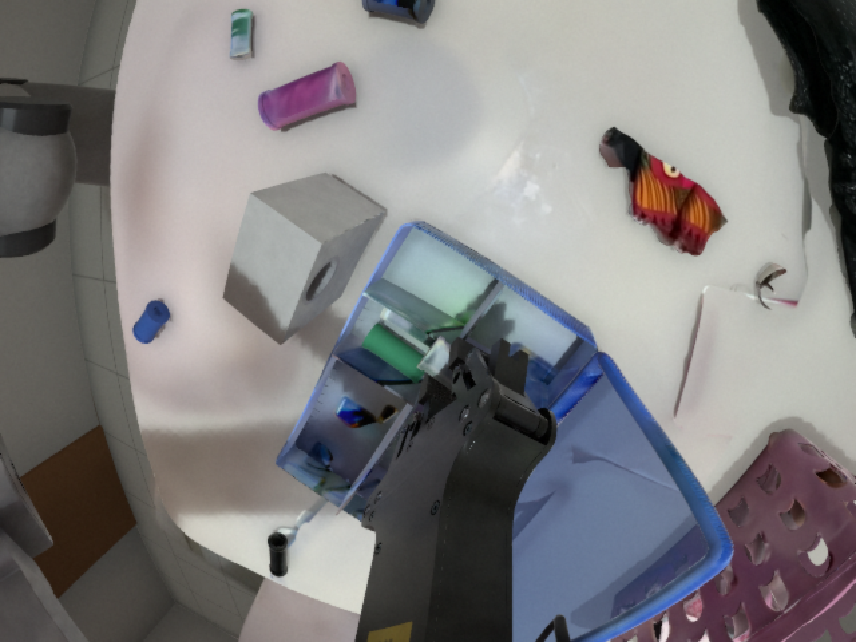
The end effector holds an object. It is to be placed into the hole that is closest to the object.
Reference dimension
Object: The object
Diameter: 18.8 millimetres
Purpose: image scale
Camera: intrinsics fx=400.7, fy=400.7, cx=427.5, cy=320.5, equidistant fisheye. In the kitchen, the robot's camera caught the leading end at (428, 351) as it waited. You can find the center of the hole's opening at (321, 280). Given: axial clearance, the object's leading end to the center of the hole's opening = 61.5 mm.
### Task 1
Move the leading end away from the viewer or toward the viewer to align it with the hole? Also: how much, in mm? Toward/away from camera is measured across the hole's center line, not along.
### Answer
Hard to tell from this view: probably between 10 mm toward and 0 mm. A closer look or another angle would help.

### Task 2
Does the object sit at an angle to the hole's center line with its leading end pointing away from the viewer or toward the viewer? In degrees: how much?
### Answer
0°

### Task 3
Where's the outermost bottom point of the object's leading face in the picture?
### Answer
(416, 367)

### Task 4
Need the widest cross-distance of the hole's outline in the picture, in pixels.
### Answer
49

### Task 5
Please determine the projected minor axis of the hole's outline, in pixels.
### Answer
14

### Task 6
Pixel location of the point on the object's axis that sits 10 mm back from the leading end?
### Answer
(445, 363)

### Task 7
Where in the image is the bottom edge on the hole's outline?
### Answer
(307, 300)

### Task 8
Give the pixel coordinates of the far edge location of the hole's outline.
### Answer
(326, 284)

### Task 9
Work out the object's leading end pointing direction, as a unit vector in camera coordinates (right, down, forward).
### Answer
[-0.81, -0.59, 0.01]

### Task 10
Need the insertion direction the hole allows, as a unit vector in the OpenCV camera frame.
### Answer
[-0.81, -0.58, 0.01]

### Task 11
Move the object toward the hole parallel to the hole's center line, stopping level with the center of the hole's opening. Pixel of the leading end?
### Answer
(326, 277)
